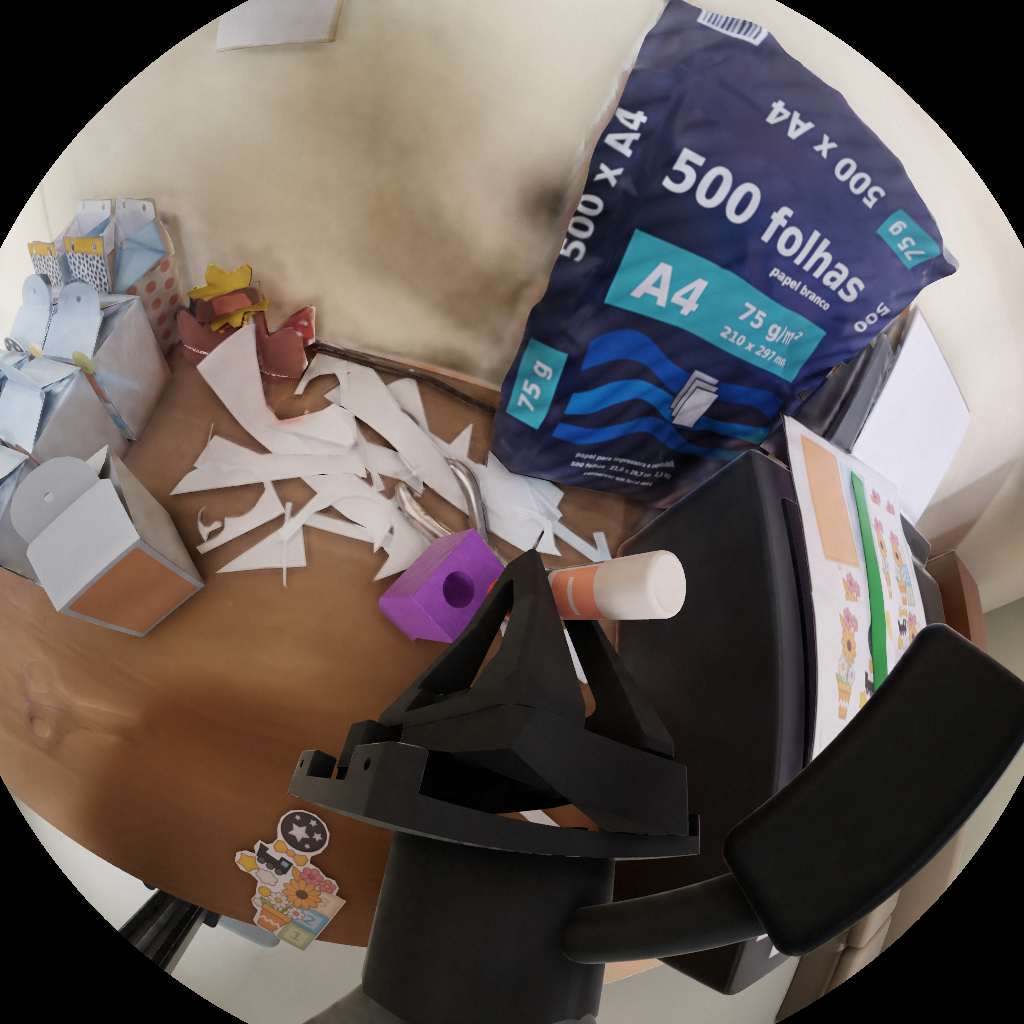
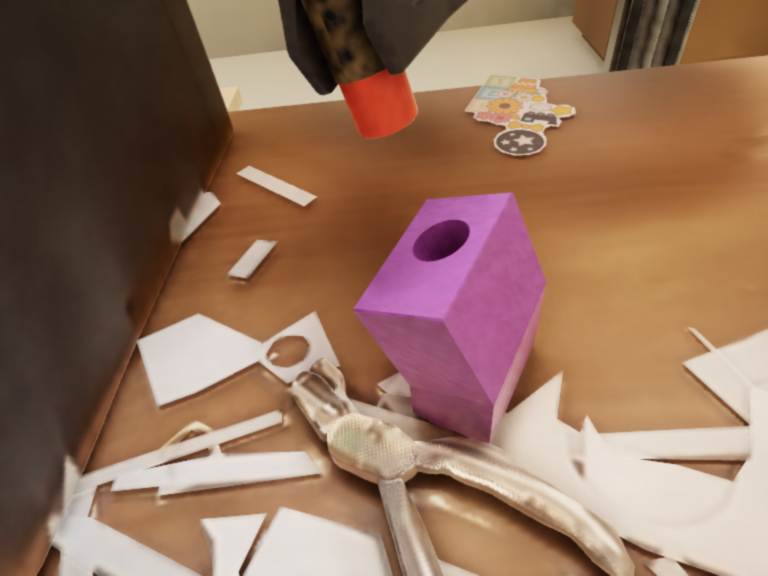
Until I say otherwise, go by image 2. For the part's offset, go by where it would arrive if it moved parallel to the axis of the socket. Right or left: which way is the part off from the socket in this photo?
It's off to the right.
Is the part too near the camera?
No
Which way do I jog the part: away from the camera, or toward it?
toward
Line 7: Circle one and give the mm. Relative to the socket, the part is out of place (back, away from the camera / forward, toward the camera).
Back, away from the camera, 4.9 mm
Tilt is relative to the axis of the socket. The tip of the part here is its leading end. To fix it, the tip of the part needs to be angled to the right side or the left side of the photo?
It needs to be angled to the right side.
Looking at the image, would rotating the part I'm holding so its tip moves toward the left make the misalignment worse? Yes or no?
Yes
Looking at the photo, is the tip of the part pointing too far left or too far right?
It's pointing too far left.
